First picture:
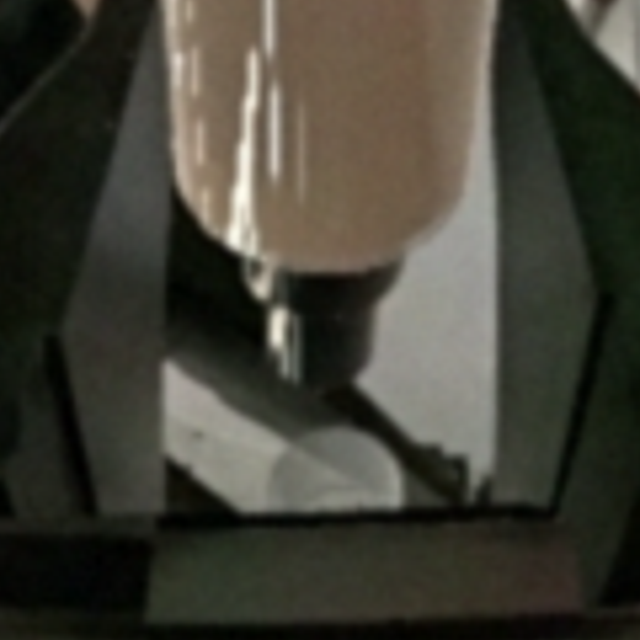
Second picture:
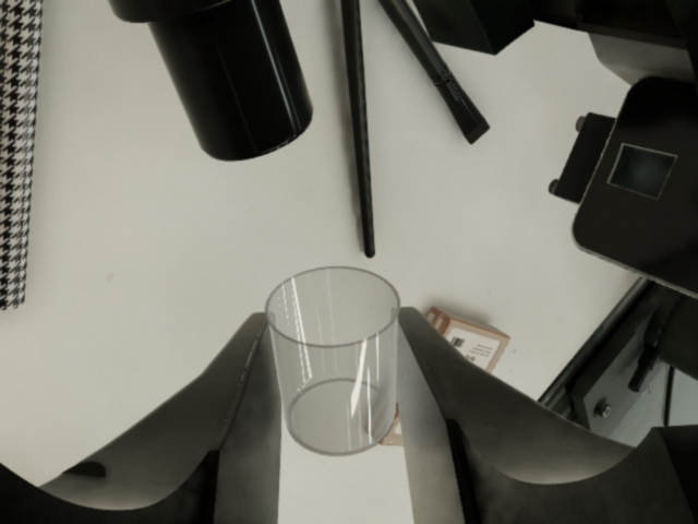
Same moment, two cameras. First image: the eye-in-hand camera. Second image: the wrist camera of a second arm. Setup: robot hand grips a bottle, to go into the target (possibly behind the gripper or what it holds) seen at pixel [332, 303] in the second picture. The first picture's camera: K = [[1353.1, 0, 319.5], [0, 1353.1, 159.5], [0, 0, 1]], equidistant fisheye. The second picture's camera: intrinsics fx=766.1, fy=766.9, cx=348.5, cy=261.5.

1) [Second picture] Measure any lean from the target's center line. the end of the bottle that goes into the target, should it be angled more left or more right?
left
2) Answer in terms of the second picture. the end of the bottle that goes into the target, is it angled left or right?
right
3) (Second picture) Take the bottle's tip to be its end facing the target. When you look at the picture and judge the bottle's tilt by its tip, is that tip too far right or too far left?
The tip is too far right.
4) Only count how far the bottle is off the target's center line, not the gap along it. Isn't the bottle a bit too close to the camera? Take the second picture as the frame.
Yes
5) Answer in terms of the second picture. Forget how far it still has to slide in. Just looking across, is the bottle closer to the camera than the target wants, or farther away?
closer
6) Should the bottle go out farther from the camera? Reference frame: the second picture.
Yes
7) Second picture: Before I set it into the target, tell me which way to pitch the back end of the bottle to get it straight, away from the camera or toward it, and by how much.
Away from the camera by 3°
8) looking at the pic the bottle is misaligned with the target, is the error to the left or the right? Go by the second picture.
to the left
